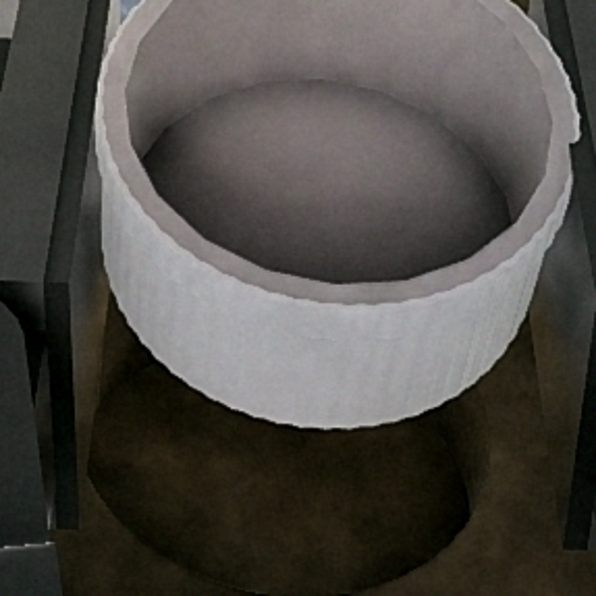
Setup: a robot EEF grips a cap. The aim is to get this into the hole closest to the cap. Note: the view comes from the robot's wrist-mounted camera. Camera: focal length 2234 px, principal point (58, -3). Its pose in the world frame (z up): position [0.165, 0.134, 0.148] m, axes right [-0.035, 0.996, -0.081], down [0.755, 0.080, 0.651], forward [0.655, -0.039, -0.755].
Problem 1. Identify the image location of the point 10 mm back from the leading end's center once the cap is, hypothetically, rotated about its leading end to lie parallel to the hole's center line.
(331, 149)
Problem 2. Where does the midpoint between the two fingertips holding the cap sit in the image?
(320, 124)
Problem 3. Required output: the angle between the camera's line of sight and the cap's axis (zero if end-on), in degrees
35
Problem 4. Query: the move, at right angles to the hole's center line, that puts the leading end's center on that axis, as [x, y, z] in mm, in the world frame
[0.0, -0.7, 1.8]
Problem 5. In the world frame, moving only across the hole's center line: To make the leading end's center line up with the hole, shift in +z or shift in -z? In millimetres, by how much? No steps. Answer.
1.8 mm +z
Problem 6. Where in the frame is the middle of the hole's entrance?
(281, 418)
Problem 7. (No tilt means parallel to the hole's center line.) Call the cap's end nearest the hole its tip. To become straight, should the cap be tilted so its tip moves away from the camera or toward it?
It should be tilted so its tip moves toward the camera.
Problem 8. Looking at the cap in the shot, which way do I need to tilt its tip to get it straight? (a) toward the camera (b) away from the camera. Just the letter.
a
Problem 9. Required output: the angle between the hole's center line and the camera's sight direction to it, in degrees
39
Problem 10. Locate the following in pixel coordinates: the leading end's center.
(315, 248)
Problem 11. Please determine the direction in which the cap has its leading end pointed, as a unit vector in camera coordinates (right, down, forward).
[0.00, 0.66, 0.75]
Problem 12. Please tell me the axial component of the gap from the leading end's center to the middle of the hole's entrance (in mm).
17.2
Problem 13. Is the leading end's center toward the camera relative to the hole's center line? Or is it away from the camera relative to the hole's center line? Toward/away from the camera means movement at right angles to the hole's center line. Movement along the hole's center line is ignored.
Away
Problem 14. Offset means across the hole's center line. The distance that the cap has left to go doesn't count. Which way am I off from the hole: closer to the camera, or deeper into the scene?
Deeper into the scene.
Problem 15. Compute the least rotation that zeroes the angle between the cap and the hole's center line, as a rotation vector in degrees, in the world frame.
[0, -8, -1]
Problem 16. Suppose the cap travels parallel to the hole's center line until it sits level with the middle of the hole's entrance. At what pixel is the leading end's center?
(290, 400)
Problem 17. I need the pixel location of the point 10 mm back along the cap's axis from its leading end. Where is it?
(328, 165)
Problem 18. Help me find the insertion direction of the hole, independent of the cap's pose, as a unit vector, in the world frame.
[1.00, 0.00, 0.00]
